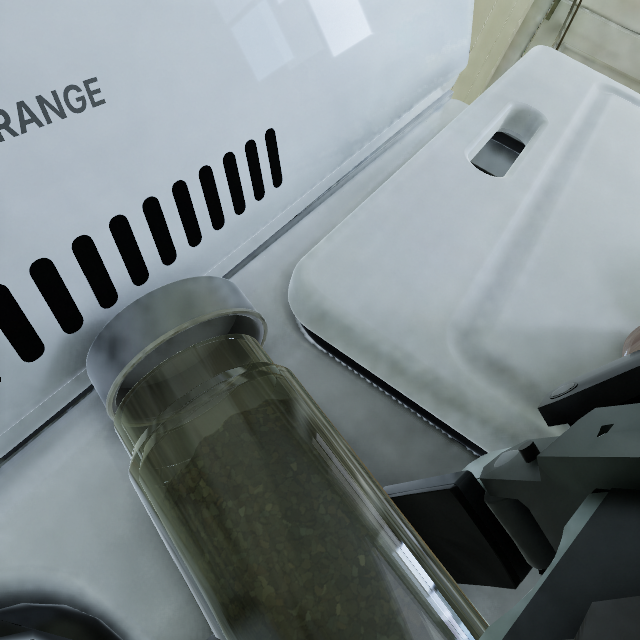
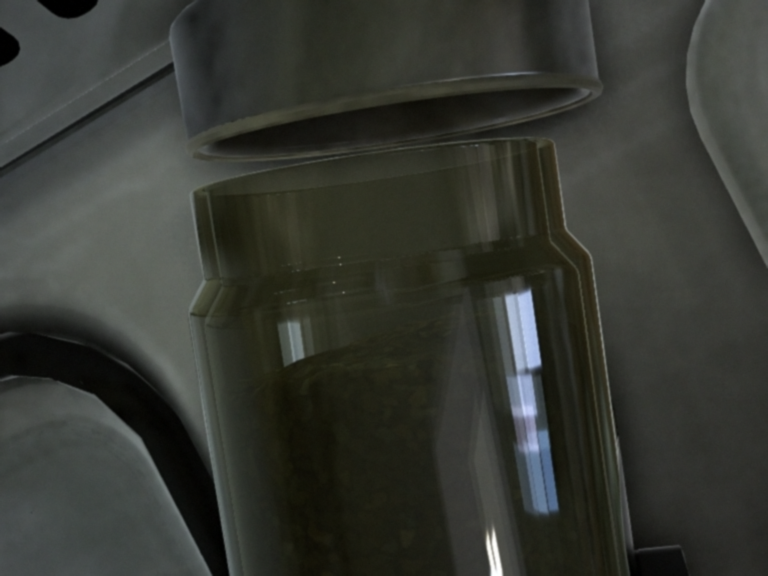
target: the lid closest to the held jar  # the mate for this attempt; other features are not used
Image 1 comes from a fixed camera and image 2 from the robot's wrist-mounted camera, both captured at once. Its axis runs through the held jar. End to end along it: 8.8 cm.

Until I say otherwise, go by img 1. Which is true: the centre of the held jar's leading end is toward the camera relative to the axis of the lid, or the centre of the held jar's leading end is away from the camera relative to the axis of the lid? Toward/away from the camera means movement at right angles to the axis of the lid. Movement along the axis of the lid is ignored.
toward
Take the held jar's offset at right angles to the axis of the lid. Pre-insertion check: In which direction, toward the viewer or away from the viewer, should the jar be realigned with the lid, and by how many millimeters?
Away from the viewer, 1 mm
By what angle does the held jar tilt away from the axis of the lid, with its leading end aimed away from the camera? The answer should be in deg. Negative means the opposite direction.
+1
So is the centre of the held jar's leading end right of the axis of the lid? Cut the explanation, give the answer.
no
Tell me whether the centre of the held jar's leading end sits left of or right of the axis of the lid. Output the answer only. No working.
left
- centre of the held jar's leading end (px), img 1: (192, 387)
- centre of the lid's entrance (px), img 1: (194, 371)
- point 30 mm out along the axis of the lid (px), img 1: (257, 465)
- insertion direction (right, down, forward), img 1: [-0.60, -0.71, 0.36]
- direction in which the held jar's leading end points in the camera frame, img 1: [-0.60, -0.70, 0.38]
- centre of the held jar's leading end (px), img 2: (371, 167)
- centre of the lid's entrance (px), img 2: (391, 127)
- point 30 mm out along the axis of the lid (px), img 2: (431, 390)
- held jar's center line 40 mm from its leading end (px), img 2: (423, 516)
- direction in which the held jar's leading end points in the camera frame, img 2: [-0.15, -0.99, -0.06]
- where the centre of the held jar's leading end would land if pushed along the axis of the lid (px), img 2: (365, 131)
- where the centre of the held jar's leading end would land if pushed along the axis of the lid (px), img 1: (184, 375)
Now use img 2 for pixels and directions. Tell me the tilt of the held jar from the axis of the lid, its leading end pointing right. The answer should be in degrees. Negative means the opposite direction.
0
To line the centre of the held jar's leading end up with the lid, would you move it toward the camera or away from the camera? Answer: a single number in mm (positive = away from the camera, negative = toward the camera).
0
